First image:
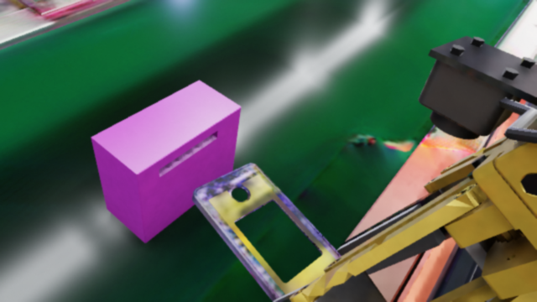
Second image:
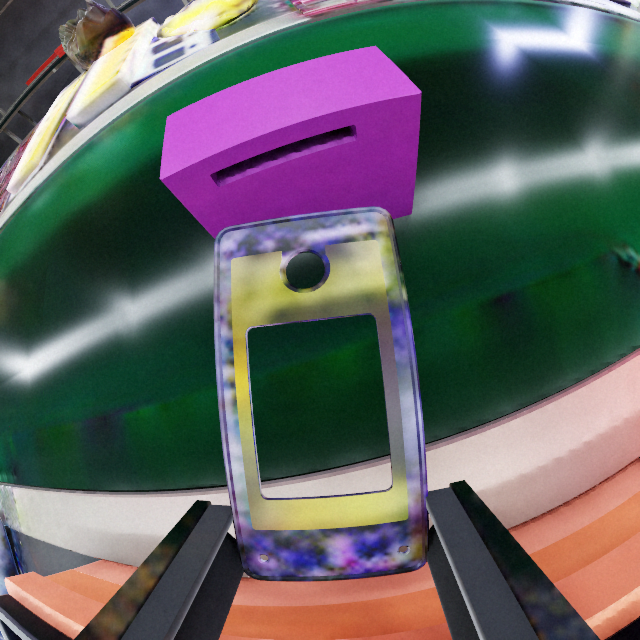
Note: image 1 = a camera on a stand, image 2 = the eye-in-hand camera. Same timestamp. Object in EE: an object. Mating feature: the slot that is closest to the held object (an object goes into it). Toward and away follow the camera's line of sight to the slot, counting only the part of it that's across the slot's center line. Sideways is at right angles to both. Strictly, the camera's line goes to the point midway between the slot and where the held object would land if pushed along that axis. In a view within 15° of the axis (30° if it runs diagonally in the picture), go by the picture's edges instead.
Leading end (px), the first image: [222, 177]
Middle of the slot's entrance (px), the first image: [190, 152]
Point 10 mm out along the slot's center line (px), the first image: [200, 160]
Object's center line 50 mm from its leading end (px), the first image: [273, 235]
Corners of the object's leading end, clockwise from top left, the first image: [192, 189], [252, 161], [249, 167], [190, 195]
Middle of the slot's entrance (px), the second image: [283, 154]
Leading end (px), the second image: [301, 218]
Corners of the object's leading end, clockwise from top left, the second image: [218, 226], [385, 204], [382, 215], [225, 236]
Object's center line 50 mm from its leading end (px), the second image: [317, 394]
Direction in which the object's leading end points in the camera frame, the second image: [-0.10, -0.97, 0.20]
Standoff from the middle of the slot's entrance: 30.1 mm
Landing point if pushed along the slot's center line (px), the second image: [282, 155]
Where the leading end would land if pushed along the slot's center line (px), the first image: [189, 153]
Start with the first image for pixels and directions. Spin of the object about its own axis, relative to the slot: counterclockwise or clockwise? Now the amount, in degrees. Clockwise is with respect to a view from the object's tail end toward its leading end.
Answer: Clockwise, 5 deg
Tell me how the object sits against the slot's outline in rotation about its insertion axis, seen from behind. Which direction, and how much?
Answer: Clockwise, 5 degrees
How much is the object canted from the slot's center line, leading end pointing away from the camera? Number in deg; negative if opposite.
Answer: 1
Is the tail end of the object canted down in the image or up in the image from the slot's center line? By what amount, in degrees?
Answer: Down, 11 deg
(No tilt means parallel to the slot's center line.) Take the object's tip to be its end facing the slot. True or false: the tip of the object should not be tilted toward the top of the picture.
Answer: True
